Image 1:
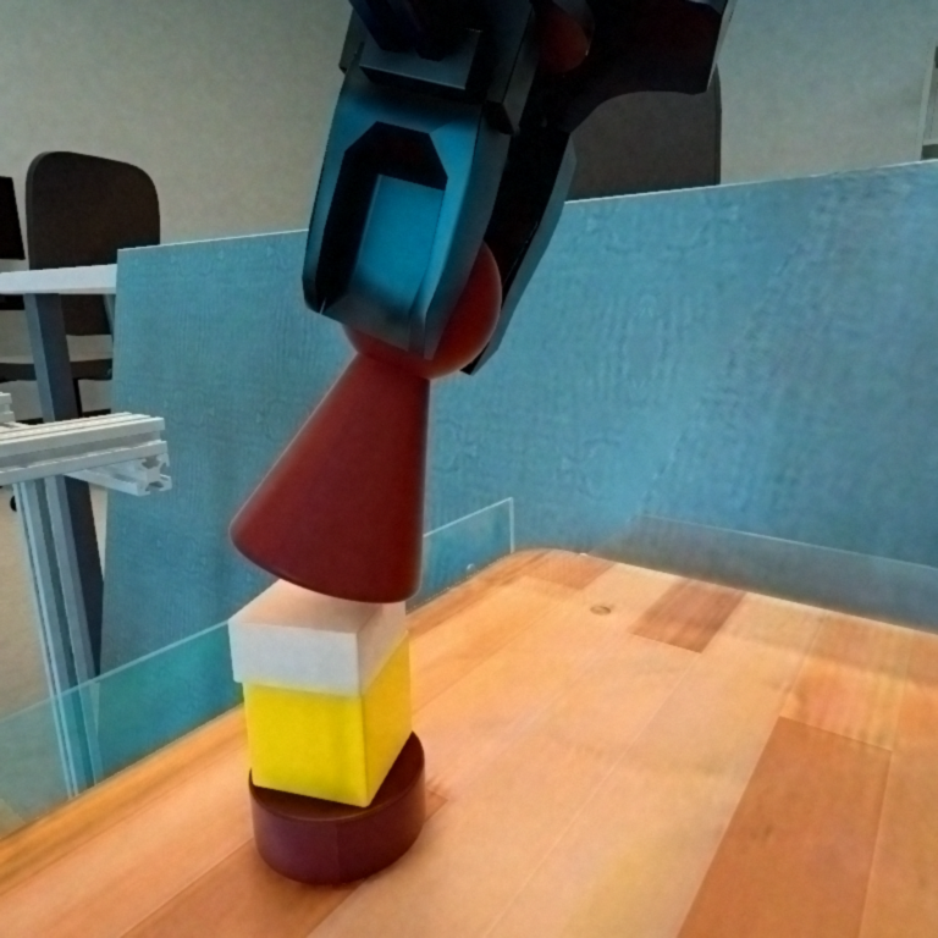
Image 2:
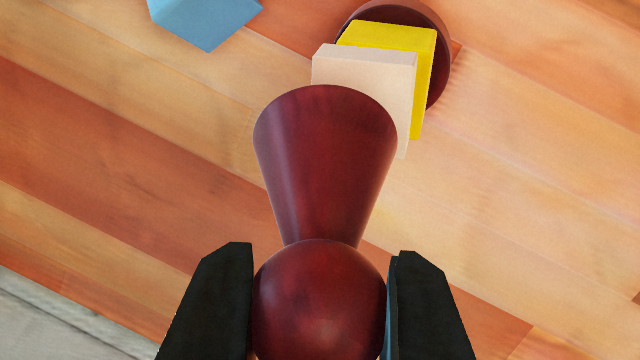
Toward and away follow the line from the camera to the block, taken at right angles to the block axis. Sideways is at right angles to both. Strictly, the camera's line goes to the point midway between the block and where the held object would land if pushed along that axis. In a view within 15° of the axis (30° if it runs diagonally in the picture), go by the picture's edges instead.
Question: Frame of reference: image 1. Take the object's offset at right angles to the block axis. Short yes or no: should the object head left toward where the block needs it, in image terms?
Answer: Yes

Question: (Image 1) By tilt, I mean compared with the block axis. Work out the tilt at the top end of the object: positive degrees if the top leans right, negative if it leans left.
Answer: +22°

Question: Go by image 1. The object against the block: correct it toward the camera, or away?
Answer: away

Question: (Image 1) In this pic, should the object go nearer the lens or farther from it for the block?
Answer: Farther

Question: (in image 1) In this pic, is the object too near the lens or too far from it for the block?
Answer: Too near
